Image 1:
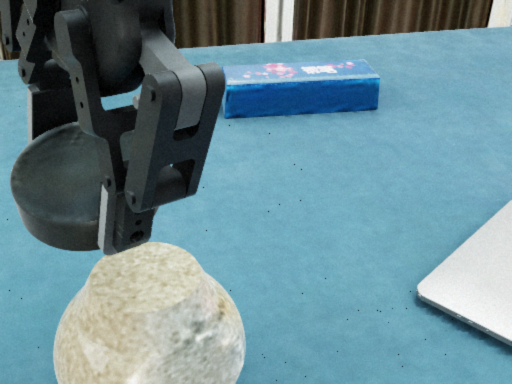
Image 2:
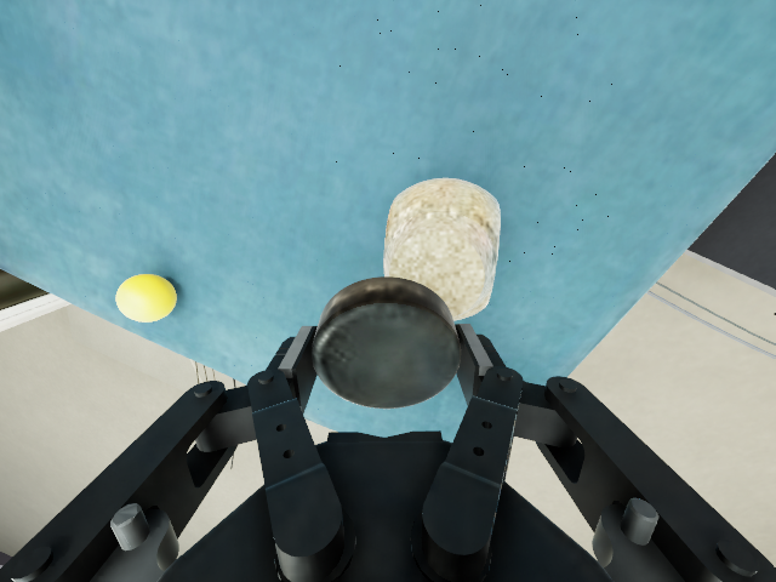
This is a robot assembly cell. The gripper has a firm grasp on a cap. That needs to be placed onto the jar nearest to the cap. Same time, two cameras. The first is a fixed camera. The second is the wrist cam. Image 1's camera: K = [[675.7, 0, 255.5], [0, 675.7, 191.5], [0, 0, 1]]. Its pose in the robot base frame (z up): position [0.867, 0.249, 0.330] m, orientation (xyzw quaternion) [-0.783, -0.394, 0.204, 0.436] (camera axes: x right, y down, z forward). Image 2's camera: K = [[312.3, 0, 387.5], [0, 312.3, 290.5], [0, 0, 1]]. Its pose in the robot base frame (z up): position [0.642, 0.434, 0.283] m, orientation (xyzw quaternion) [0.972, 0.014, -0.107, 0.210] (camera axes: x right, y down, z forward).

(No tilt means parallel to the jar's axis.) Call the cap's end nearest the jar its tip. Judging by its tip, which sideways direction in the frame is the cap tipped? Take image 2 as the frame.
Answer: Left

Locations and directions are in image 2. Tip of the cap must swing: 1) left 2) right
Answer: 2

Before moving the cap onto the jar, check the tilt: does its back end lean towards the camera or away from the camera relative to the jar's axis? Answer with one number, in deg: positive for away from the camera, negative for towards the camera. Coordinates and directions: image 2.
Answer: 6

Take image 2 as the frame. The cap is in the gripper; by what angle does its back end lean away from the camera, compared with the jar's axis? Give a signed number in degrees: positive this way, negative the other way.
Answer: 6

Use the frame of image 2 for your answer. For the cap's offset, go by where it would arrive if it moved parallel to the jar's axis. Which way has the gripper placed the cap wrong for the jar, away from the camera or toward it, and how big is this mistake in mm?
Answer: Away from the camera, 19.2 mm.
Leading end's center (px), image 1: (91, 196)
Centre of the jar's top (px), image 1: (145, 274)
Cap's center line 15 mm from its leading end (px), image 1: (86, 173)
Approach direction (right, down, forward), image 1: [-0.02, 0.84, 0.54]
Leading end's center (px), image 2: (386, 334)
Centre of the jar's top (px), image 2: (435, 278)
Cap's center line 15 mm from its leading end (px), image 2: (386, 356)
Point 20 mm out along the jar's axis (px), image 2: (432, 292)
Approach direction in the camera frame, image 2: [0.21, -0.41, 0.89]
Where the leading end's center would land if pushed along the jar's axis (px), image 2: (401, 298)
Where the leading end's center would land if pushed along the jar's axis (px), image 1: (100, 264)

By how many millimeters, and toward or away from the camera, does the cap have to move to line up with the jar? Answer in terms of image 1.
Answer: 12.1 mm toward the camera.
